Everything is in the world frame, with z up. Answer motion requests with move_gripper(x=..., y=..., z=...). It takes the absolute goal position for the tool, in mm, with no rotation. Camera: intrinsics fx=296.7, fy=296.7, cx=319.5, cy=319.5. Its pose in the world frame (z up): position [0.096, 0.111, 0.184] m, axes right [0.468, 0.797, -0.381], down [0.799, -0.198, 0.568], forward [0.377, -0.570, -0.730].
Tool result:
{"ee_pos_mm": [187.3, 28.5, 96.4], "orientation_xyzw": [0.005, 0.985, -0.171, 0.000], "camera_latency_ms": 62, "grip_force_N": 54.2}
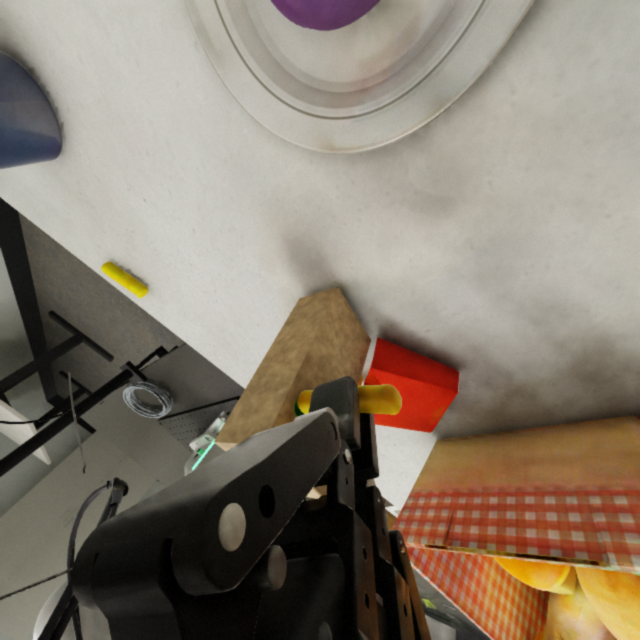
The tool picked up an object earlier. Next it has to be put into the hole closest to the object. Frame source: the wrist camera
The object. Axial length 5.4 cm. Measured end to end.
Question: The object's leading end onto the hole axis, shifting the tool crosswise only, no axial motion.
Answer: move_gripper(x=190.7, y=28.5, z=97.7)

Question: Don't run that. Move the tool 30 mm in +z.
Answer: move_gripper(x=187.3, y=28.5, z=126.4)
